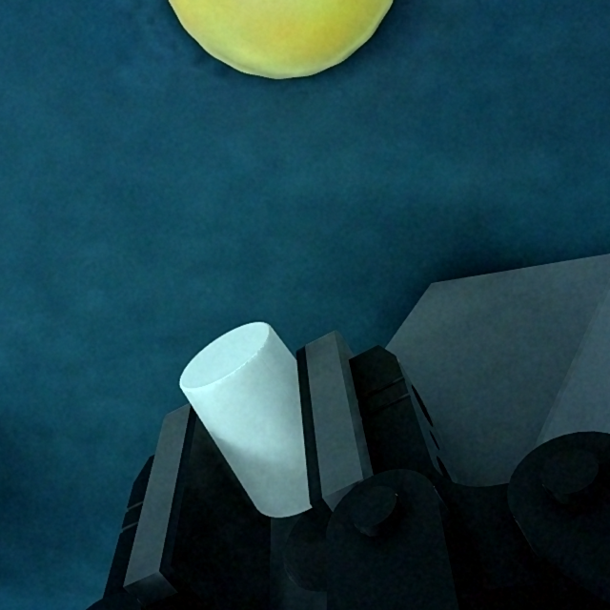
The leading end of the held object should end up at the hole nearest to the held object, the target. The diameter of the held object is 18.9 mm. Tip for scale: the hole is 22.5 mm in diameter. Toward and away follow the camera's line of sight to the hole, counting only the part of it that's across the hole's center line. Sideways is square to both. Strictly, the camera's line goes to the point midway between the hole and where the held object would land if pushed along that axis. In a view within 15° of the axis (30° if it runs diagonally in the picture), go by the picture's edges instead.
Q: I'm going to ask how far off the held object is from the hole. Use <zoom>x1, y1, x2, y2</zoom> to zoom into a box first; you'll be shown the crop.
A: <zoom>110, 260, 460, 610</zoom>
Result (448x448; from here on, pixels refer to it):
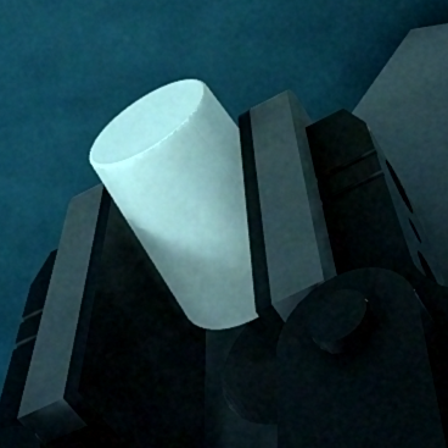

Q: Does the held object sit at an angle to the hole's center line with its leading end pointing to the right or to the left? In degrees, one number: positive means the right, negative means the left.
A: 0.2

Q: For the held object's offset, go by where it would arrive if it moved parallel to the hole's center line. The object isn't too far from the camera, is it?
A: Yes, it is.

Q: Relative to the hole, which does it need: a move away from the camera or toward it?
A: toward
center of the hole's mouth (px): [301, 345]
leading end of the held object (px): [251, 271]
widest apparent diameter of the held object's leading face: 154 px
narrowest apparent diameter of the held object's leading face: 81 px
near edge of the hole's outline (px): [337, 398]
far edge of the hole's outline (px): [272, 301]
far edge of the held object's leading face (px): [229, 240]
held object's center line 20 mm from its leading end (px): [166, 149]
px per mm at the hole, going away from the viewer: 5.2
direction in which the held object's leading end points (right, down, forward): [0.49, 0.79, 0.35]
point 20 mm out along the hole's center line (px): [220, 225]
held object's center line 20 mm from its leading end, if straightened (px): [167, 149]
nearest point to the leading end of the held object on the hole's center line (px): [266, 293]
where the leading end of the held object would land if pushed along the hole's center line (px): [285, 322]
